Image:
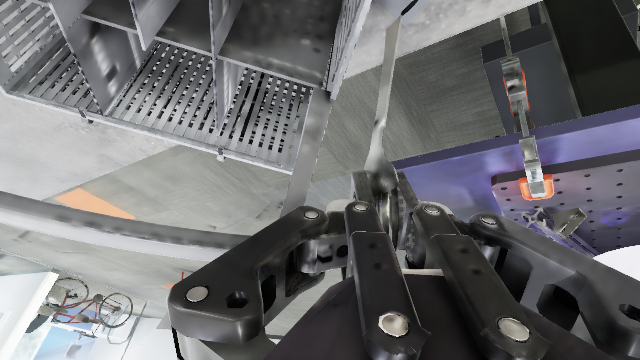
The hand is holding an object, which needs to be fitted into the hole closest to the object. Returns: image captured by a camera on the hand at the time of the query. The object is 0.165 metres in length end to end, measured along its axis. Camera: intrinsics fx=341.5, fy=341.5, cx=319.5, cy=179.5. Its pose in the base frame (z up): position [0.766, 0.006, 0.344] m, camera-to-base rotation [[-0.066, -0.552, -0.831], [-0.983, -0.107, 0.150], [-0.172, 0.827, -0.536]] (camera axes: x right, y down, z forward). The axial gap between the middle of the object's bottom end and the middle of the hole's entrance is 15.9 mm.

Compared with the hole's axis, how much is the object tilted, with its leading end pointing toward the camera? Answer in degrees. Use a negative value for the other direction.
1.4
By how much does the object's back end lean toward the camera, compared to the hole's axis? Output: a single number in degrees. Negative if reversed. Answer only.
-1.4
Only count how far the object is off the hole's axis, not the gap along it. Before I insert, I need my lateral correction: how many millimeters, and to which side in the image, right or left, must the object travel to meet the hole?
9 mm, right
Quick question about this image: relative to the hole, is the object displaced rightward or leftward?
It's displaced leftward.
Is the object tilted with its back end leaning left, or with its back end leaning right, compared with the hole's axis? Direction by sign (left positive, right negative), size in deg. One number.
-0.5
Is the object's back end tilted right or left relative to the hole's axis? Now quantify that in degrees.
right, 0.5 deg
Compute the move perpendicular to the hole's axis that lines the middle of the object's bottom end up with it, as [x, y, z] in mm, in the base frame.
[1.9, -9.3, 0.0]
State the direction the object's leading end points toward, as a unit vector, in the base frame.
[0.02, 0.01, -1.00]
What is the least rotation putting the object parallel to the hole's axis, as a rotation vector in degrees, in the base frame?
[-1, 1, 0]
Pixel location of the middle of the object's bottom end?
(394, 22)
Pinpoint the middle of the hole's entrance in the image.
(409, 7)
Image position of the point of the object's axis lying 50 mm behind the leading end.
(390, 73)
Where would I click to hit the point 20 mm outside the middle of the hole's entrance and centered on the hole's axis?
(408, 24)
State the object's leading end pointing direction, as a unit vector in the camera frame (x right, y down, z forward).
[0.16, -0.84, 0.52]
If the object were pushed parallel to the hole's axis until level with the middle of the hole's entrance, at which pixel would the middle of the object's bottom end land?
(395, 9)
